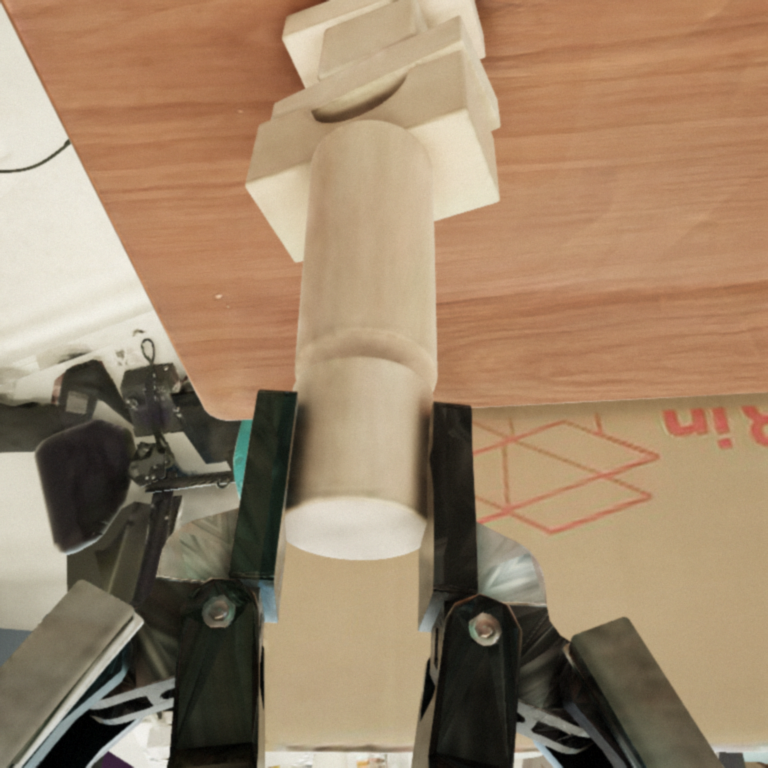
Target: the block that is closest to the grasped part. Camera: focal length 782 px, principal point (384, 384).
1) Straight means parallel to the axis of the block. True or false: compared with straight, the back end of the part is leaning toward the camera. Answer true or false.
false

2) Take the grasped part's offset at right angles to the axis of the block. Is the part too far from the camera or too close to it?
Too close to the camera, by 6.1 mm.

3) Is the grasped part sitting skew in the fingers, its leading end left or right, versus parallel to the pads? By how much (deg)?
0°

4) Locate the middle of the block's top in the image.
(365, 378)

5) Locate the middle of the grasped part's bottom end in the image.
(363, 395)

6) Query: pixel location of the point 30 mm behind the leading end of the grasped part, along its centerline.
(354, 532)

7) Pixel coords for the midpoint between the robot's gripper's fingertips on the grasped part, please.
(362, 422)

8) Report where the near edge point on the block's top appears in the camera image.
(368, 328)

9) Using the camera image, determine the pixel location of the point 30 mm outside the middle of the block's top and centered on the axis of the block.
(358, 496)

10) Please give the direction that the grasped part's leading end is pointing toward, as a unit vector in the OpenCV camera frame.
[0.04, -0.83, 0.56]

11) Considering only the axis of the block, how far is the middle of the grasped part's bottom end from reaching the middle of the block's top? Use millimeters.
9.7 mm

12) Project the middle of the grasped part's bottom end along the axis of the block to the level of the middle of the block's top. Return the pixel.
(365, 360)

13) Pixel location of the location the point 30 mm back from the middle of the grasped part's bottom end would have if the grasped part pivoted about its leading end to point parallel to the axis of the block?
(355, 525)
